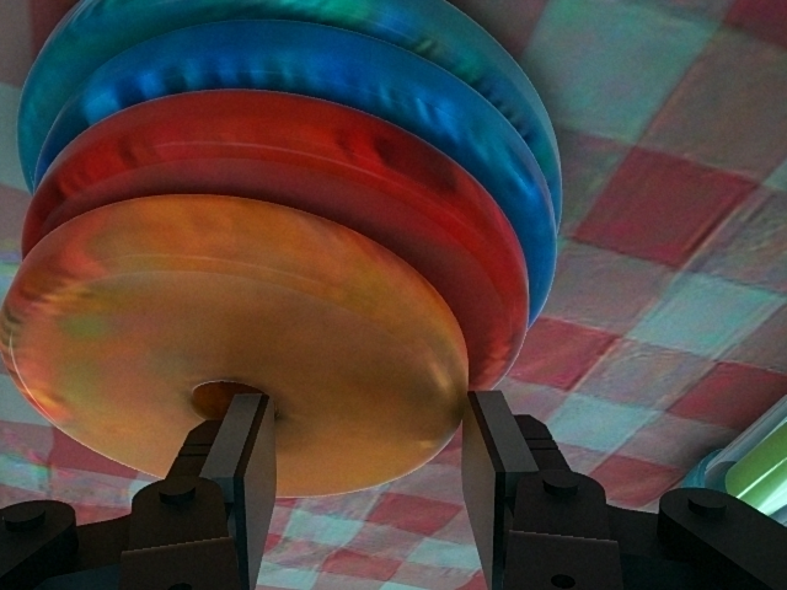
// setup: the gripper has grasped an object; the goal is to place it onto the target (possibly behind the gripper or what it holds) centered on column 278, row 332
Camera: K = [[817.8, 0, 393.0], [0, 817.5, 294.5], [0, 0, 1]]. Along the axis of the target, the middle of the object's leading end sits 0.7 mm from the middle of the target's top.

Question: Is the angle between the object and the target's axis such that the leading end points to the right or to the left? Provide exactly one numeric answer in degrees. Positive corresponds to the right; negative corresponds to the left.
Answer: 0

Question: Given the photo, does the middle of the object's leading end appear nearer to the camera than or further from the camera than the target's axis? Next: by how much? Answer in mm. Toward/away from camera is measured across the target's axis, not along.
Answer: Further, 4.3 mm

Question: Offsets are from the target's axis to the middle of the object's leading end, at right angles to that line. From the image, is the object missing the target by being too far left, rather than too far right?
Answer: Yes

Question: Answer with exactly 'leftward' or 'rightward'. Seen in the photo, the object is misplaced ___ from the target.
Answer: leftward

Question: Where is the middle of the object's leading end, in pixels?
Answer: (248, 341)

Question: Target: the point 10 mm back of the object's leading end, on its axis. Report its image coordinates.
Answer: (238, 384)

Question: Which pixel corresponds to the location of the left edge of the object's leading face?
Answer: (27, 298)

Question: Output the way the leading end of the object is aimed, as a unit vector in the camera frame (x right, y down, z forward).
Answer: [0.07, -0.78, 0.62]

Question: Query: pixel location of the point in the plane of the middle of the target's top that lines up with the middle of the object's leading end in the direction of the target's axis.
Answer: (248, 339)

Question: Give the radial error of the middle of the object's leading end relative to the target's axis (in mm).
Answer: 7.0 mm
